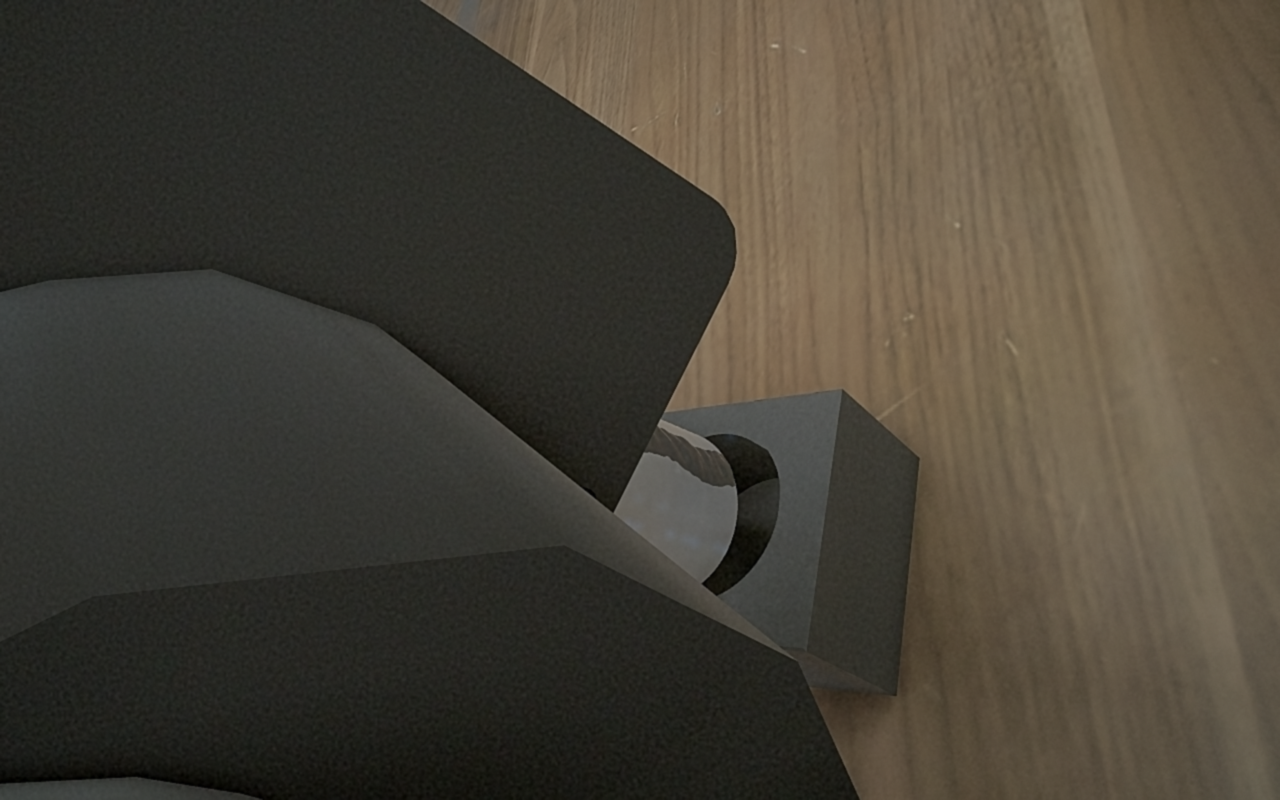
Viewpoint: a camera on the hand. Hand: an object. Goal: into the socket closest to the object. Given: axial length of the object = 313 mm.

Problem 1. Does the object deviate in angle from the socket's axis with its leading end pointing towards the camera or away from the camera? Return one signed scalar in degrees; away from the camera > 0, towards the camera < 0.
7

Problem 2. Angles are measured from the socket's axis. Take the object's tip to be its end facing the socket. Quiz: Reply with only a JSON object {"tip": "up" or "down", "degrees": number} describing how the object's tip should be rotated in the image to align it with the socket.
{"tip": "down", "degrees": 8}

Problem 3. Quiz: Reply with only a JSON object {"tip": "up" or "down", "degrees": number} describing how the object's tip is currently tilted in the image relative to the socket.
{"tip": "up", "degrees": 8}

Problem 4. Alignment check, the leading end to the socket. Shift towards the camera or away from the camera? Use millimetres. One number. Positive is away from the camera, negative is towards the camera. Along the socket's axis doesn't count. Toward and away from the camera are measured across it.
-6.8
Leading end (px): x=667, y=515
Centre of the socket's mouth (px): x=702, y=515
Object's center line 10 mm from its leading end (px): x=644, y=508
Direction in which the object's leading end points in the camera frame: [0.62, 0.27, 0.74]
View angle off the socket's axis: 42°
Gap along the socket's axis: 4.7 mm
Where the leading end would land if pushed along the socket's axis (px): x=677, y=521
